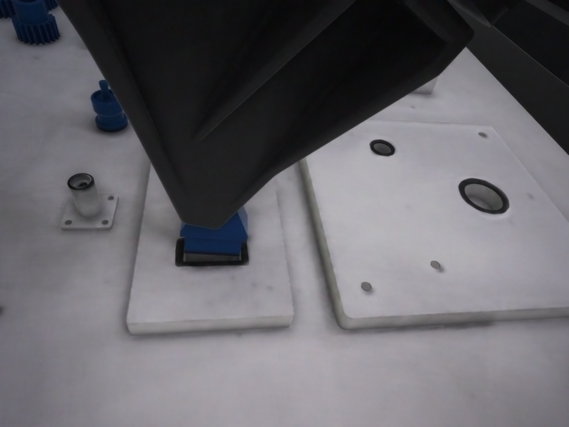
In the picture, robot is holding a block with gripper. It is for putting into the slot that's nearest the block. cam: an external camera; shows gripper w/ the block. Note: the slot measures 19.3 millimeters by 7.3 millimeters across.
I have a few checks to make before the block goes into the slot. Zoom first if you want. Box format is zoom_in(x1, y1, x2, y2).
zoom_in(170, 210, 280, 320)
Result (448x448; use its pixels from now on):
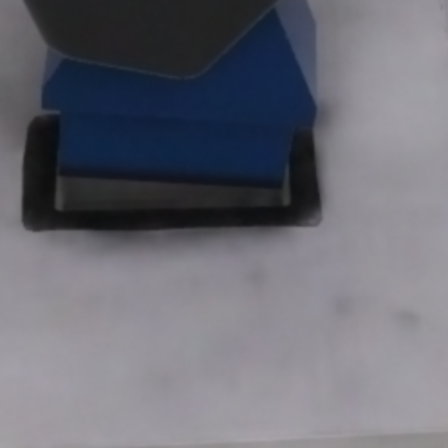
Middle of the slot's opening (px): (174, 173)
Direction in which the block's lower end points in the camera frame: [-0.20, 0.67, 0.71]
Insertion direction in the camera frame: [-0.13, 0.67, 0.73]
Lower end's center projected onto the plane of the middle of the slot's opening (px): (173, 168)
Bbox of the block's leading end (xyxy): [58, 115, 282, 189]
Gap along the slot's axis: 2.2 mm
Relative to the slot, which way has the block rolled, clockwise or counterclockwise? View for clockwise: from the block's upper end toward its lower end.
Clockwise
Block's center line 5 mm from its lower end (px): (178, 114)
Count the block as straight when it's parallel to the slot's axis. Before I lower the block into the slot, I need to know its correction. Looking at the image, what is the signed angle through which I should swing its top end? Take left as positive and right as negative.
4°
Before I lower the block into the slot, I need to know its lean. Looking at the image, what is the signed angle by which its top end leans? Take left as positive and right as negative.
-4°
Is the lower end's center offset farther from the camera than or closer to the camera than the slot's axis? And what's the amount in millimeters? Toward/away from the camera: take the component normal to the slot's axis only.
Farther, 0.5 mm
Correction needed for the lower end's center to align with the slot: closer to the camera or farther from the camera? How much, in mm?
Closer, 0.5 mm
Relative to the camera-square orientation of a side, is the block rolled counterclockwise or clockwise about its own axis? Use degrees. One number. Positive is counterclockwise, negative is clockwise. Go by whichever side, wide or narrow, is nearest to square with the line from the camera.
2
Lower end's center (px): (173, 152)
